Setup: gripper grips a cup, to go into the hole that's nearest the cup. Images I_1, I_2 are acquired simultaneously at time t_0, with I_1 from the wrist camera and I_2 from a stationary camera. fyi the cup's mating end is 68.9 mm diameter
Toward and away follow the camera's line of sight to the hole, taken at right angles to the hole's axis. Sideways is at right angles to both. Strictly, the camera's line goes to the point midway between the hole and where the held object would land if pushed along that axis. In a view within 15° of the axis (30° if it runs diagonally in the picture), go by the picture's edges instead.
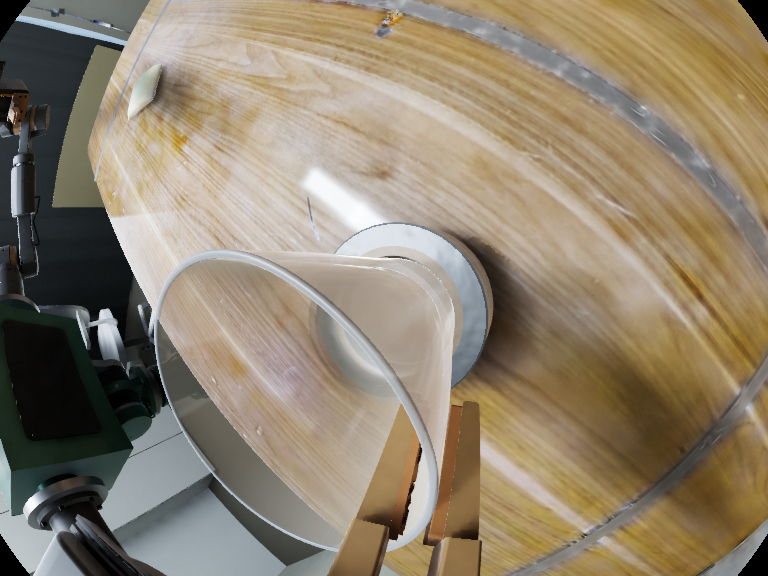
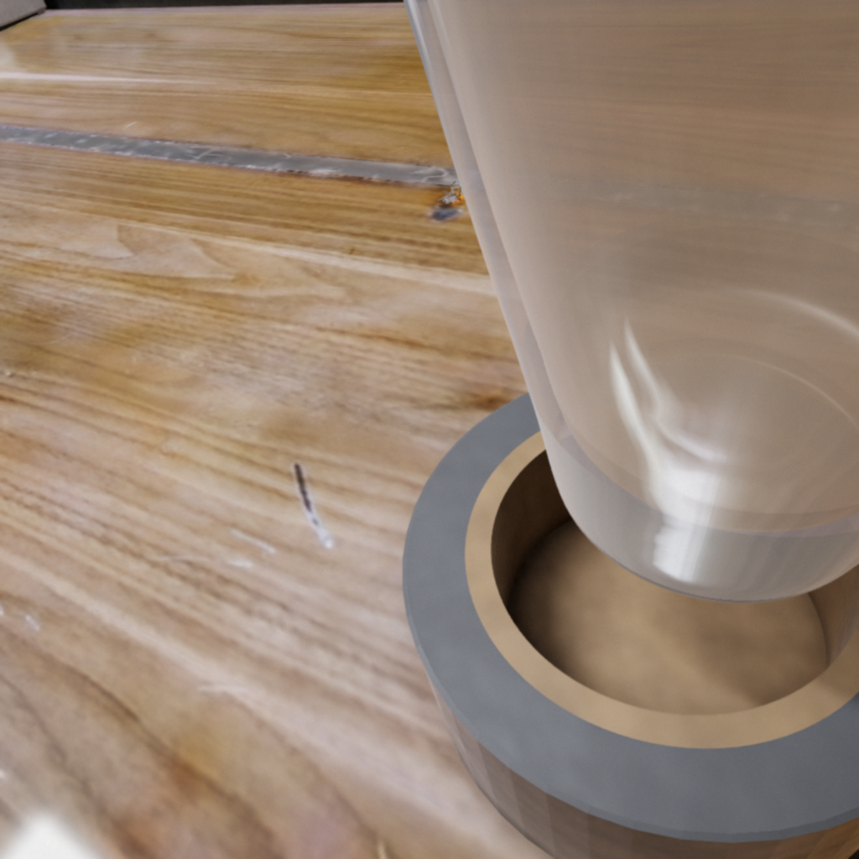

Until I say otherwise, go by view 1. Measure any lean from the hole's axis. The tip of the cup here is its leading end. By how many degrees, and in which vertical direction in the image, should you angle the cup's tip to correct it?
5.6° down

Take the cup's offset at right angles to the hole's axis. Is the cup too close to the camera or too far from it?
Too close

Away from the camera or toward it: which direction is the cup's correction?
Away from the camera.

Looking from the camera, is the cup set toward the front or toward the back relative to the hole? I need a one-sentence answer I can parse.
It is set toward the front.
